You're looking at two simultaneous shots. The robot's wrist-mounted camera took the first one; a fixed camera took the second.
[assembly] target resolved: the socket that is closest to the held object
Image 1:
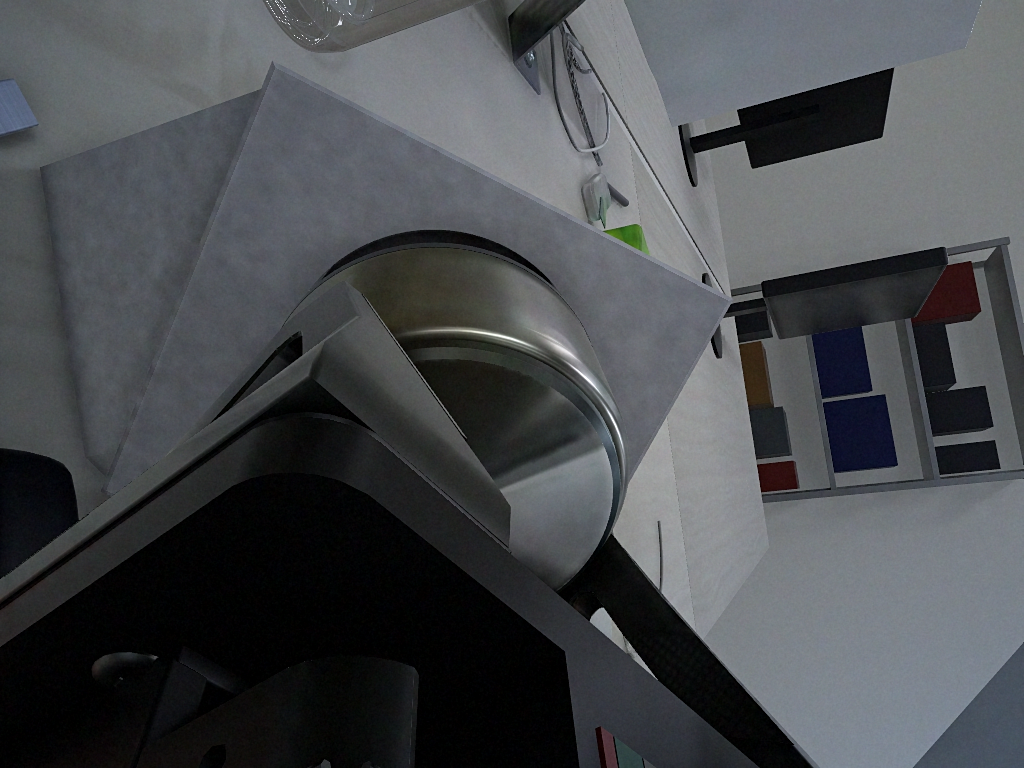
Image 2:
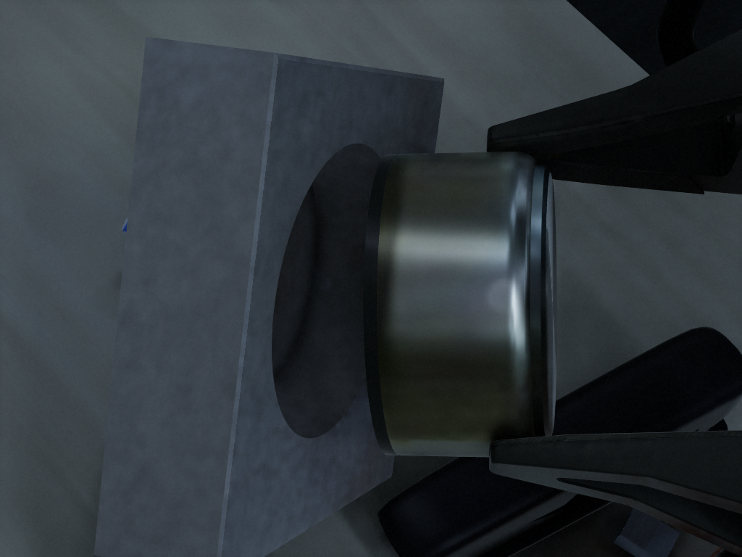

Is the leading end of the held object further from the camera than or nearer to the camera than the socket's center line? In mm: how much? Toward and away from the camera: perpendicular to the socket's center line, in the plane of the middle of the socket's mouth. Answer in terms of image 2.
Nearer, 0.9 mm
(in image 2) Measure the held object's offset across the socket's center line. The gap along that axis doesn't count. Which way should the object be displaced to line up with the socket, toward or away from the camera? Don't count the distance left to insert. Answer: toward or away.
away
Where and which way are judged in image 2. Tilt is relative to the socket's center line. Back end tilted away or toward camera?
away
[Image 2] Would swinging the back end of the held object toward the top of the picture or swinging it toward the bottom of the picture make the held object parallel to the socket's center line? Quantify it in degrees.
Down, 11°
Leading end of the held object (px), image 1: [435, 397]
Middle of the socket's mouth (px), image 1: [436, 385]
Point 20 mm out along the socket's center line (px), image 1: [435, 411]
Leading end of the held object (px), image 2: [389, 304]
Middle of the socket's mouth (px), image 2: [339, 291]
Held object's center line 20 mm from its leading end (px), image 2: [474, 304]
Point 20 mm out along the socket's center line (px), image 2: [417, 306]
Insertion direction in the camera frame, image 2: [-0.92, -0.17, 0.35]
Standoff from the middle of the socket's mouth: 13.5 mm
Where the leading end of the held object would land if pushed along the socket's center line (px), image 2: [337, 294]
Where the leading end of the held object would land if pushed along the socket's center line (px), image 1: [436, 380]
